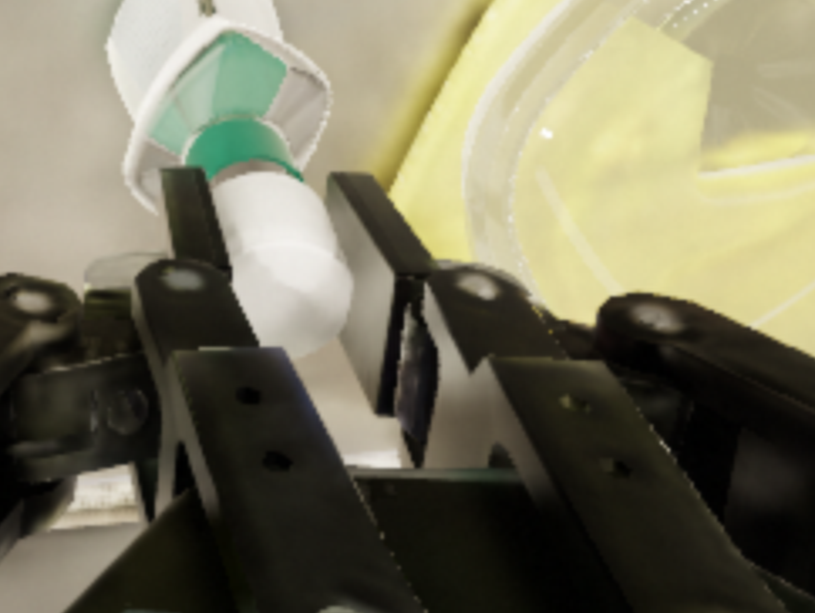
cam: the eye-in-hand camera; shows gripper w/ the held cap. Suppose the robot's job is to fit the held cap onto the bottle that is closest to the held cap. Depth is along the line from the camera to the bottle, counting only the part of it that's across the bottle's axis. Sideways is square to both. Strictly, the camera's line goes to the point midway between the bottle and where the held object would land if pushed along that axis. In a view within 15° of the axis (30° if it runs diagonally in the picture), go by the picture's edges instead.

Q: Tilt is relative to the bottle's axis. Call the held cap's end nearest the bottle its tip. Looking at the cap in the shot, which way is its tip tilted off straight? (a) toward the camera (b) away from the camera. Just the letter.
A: a

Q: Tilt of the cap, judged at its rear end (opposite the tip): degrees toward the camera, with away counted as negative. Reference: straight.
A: -6.1°

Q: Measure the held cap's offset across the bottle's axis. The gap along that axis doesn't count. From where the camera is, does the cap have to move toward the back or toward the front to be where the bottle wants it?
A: back

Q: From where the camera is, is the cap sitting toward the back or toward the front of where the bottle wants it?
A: front
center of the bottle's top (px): (251, 207)
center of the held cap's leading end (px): (256, 231)
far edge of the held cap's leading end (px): (275, 284)
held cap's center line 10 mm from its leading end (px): (268, 269)
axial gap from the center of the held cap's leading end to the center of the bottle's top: 12.2 mm
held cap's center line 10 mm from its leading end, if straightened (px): (268, 263)
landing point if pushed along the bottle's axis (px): (244, 197)
